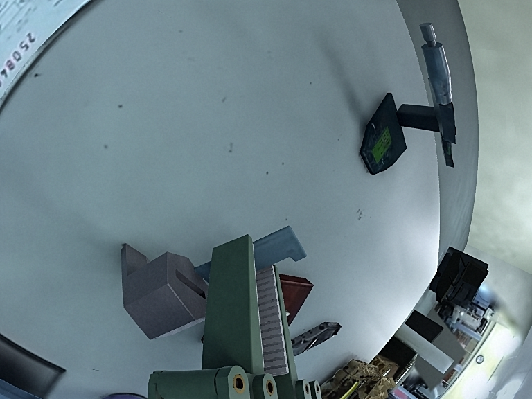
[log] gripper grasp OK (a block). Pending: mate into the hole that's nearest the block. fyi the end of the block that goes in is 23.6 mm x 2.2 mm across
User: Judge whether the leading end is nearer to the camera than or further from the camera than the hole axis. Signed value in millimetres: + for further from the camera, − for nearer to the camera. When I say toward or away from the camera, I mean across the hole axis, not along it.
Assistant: +19.0
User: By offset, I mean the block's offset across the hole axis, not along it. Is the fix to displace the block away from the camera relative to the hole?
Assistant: No
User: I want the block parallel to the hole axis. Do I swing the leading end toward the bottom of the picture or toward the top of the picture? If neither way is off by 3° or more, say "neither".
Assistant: down
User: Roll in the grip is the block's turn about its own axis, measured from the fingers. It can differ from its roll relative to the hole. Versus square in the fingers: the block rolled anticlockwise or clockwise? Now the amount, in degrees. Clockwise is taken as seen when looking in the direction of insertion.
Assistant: 3.6° clockwise
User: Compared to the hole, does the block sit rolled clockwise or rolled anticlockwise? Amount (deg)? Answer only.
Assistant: 2.2° clockwise
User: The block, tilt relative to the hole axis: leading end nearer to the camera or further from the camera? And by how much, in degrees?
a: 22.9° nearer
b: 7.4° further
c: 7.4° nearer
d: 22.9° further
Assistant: b
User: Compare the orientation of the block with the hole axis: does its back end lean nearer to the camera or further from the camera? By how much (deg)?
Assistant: 7.4° nearer
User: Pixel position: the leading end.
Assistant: x=203, y=278
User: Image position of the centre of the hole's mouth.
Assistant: x=191, y=285
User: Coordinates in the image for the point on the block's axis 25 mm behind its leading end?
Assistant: x=237, y=266
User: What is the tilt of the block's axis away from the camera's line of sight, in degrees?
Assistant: 60.8
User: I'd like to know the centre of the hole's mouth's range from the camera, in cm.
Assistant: 14.1 cm
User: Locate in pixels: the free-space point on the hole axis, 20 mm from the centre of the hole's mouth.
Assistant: x=219, y=269
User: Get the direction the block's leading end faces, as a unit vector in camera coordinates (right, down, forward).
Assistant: [-0.90, 0.41, 0.14]
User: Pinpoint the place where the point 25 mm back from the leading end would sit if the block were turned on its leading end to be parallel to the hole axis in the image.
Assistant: x=236, y=260
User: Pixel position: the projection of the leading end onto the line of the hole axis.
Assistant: x=192, y=284
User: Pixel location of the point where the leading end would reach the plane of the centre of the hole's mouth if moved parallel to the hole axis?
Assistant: x=202, y=279
